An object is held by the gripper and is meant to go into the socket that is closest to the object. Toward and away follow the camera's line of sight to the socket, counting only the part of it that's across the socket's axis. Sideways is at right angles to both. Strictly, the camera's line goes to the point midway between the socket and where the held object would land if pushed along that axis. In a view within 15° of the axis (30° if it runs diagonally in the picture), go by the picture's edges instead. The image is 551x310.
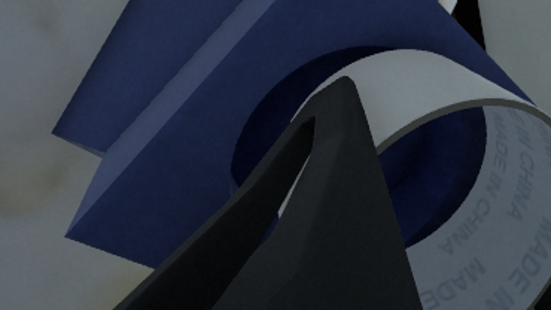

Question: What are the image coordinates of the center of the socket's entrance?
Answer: [361, 162]
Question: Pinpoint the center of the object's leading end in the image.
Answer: [395, 161]
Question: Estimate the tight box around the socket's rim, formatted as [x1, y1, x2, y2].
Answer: [230, 46, 463, 271]
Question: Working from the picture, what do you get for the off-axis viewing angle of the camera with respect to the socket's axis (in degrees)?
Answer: 34°
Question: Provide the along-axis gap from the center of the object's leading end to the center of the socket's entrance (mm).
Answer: 3 mm
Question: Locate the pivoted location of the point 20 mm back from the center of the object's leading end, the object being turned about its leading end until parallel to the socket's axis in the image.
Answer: [421, 191]
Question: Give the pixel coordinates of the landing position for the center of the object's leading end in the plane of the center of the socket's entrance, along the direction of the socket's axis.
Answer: [391, 156]
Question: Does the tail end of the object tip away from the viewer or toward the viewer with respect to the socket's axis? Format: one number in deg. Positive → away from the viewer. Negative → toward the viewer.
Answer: 0
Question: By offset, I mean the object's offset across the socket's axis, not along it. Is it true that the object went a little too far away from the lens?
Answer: Yes
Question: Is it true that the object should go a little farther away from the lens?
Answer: No
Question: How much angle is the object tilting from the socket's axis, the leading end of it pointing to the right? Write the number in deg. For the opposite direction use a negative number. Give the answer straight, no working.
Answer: +2
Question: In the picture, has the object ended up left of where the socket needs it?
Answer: No
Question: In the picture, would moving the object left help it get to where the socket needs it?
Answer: Yes
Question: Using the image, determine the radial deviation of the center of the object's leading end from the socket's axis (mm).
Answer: 11 mm
